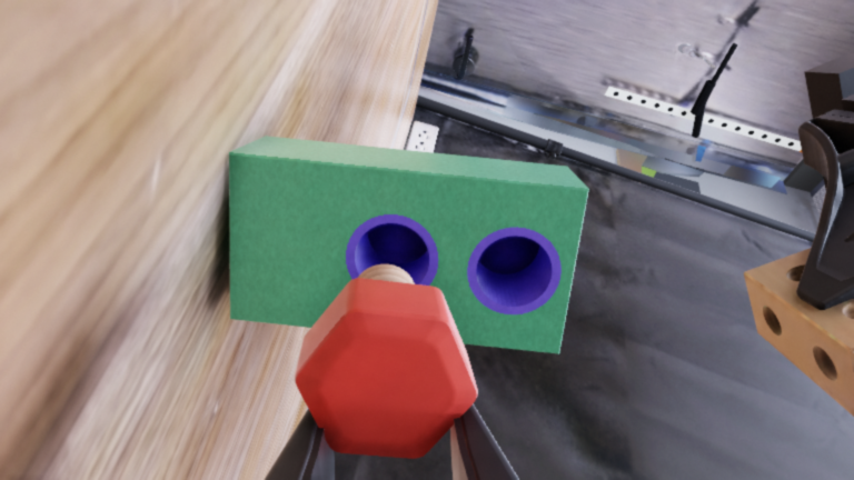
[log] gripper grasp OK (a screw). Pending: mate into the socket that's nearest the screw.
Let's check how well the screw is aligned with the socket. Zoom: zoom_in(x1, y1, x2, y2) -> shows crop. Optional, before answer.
zoom_in(200, 160, 500, 460)
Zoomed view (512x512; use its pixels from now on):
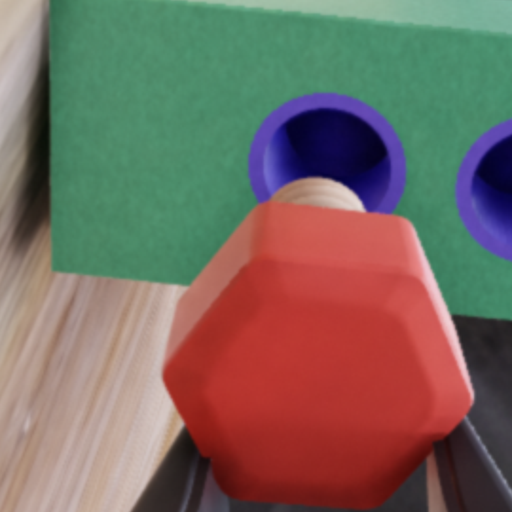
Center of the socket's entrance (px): [327, 169]
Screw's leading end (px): [313, 224]
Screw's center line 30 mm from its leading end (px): [319, 367]
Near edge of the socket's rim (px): [344, 110]
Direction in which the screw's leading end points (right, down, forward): [-0.08, -0.33, 0.94]
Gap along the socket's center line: 19 mm
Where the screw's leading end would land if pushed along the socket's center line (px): [330, 169]
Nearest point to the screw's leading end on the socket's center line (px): [310, 224]

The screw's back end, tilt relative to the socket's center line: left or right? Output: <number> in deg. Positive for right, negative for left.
7.5

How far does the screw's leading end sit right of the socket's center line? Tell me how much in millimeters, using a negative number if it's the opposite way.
0

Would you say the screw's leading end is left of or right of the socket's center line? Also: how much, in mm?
0 mm
